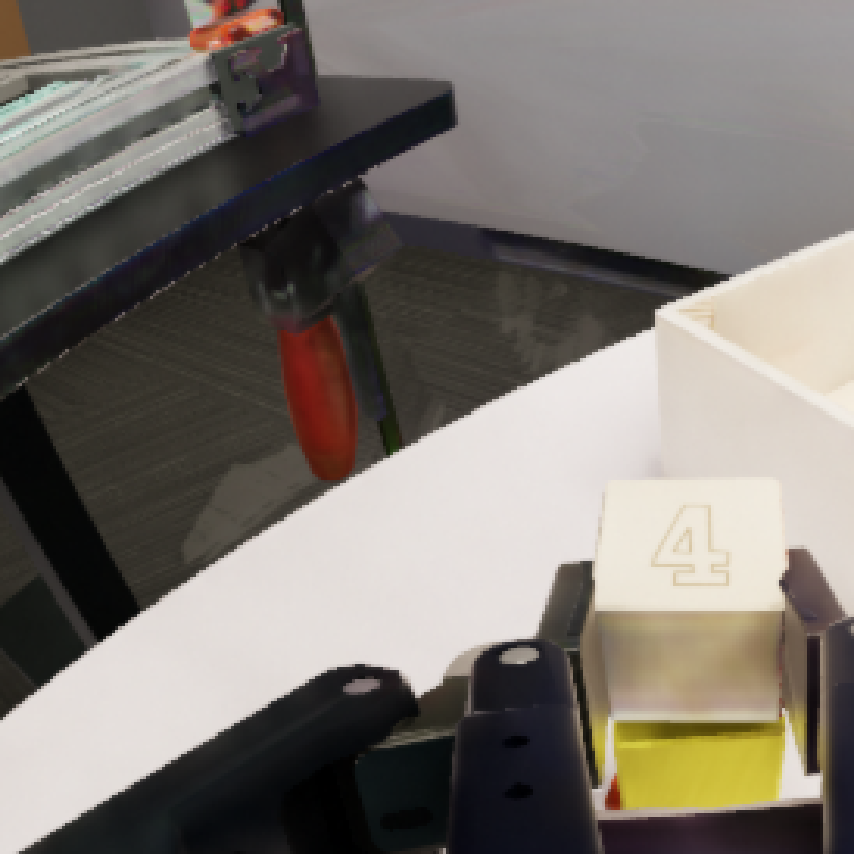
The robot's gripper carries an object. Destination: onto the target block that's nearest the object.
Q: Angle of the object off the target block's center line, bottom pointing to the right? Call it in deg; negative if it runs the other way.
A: 1

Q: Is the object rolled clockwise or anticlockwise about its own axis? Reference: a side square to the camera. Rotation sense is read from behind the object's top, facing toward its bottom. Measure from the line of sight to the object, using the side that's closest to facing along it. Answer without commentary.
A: Clockwise

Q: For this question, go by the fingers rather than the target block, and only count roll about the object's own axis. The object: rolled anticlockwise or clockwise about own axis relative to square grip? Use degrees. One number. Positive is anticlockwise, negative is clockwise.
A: -5

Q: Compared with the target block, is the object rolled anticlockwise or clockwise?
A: Clockwise

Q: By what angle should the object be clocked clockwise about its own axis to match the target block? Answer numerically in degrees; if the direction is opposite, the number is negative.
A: -6

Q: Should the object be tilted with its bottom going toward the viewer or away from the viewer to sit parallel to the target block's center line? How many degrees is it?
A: 1° toward

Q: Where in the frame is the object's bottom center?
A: x=696, y=655

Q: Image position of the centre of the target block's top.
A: x=694, y=671

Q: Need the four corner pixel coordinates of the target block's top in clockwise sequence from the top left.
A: x=608, y=616, x=766, y=604, x=789, y=733, x=612, y=746

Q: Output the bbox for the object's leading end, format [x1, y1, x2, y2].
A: [606, 593, 783, 724]

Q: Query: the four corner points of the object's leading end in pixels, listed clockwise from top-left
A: x=619, y=594, x=776, y=593, x=783, y=723, x=606, y=724

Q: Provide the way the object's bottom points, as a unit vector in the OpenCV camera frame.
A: [0.09, 0.72, 0.69]

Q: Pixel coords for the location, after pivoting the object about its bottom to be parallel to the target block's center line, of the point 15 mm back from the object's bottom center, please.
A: x=695, y=596

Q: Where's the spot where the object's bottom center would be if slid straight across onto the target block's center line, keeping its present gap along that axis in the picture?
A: x=693, y=654

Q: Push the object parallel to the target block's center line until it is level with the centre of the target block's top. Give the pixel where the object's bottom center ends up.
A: x=696, y=672
